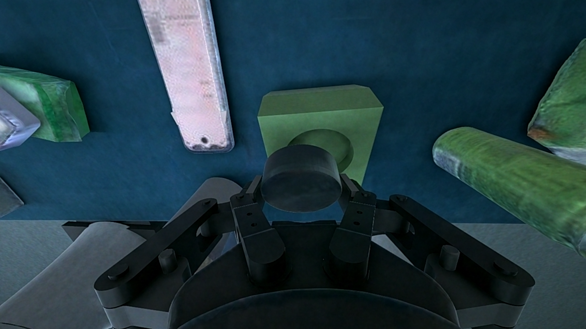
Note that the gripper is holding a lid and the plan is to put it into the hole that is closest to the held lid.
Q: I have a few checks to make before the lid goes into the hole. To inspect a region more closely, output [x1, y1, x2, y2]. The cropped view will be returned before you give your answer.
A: [200, 50, 400, 250]
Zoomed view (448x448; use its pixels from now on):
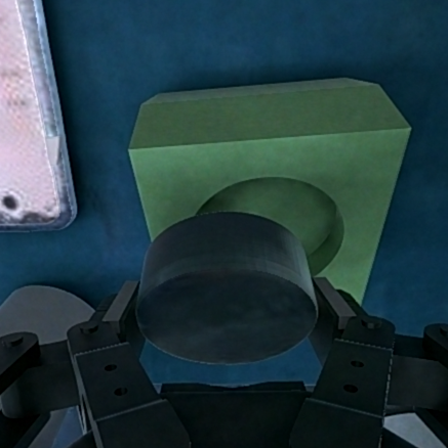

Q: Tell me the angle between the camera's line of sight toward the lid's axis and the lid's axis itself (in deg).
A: 51

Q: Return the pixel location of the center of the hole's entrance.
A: [265, 242]

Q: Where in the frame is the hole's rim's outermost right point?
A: [344, 234]

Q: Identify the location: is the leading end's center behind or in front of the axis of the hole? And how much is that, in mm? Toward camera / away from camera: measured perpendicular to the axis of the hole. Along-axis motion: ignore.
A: 9 mm in front

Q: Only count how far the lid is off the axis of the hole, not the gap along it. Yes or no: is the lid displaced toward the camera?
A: Yes

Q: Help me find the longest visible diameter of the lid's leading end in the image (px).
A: 162

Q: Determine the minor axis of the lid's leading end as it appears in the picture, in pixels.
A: 103

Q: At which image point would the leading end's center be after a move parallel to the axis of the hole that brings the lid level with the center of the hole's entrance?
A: [223, 229]

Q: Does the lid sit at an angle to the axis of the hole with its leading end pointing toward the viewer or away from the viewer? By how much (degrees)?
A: 4° toward

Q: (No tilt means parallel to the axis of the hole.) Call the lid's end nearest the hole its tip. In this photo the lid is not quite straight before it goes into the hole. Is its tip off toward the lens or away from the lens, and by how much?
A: Toward the lens, 4°

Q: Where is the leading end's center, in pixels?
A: [224, 270]

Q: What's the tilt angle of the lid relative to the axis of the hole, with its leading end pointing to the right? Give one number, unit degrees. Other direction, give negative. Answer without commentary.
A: 0

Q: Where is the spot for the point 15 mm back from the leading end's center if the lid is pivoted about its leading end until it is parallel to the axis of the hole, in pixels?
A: [226, 300]

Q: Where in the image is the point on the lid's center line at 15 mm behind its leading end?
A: [226, 302]

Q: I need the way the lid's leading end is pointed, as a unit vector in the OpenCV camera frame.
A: [0.00, -0.75, 0.66]
